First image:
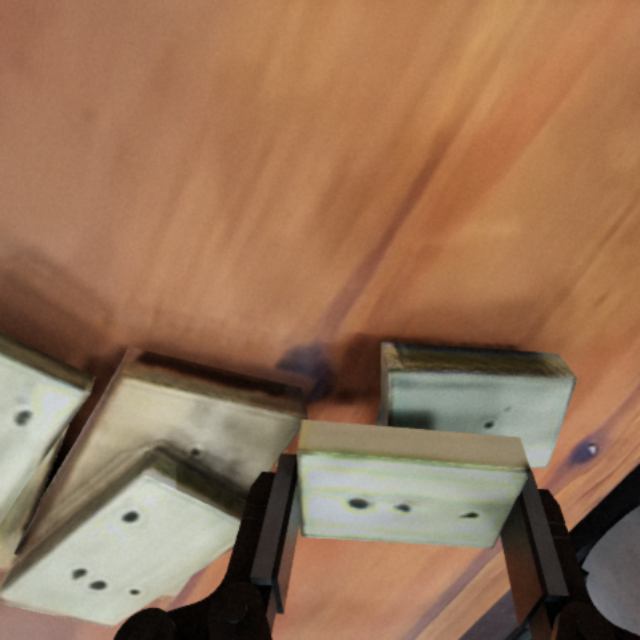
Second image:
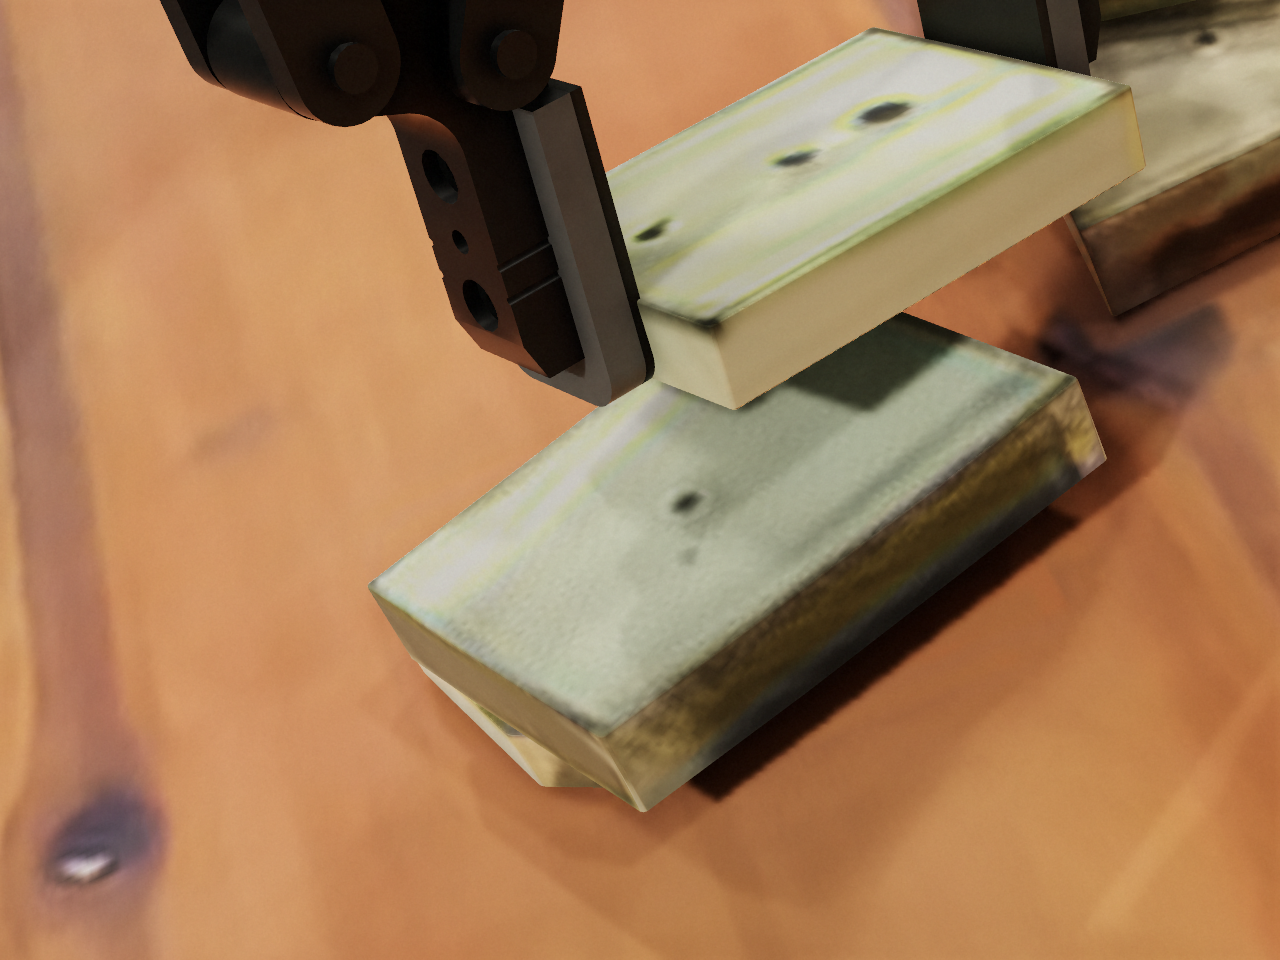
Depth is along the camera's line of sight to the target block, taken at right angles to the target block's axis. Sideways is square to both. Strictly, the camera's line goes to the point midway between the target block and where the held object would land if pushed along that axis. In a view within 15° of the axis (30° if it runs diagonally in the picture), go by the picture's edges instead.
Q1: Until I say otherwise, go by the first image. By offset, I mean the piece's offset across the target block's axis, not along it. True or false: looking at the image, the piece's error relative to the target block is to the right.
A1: False

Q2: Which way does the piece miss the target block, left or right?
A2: left

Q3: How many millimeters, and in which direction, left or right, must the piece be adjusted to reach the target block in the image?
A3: 30.0 mm, right

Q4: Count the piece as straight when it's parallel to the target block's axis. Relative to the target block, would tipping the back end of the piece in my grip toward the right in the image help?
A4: Yes

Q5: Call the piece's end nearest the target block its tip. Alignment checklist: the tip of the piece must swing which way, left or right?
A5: left
